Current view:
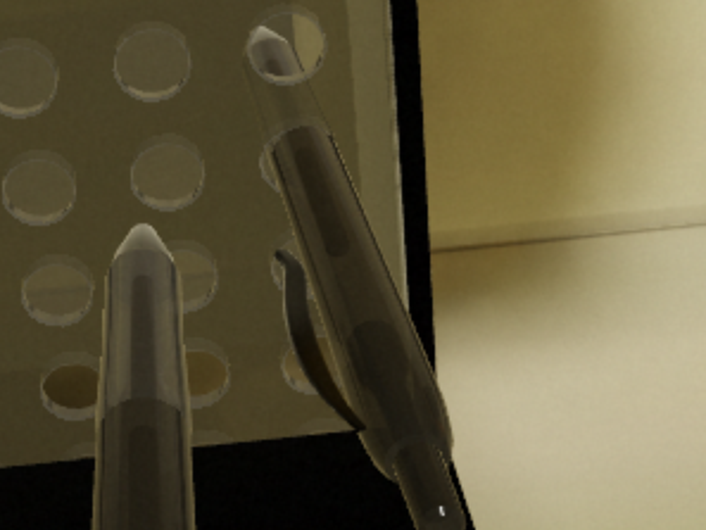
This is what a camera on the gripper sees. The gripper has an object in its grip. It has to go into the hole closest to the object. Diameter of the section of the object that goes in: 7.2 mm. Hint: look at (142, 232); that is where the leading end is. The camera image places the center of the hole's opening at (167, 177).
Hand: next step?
Swing the object's back end 6 deg farther from the camera, pivoting on its leading end. Move the object 4.0 mm right. Then push it straight in.
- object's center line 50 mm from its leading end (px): (143, 414)
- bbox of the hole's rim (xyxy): [132, 146, 202, 207]
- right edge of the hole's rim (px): (202, 176)
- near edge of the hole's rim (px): (166, 146)
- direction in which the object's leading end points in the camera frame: [0.02, -0.36, 0.93]
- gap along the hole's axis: 15.9 mm
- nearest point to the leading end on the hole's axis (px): (170, 228)
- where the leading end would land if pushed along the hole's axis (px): (142, 181)
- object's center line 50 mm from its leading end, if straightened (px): (146, 449)
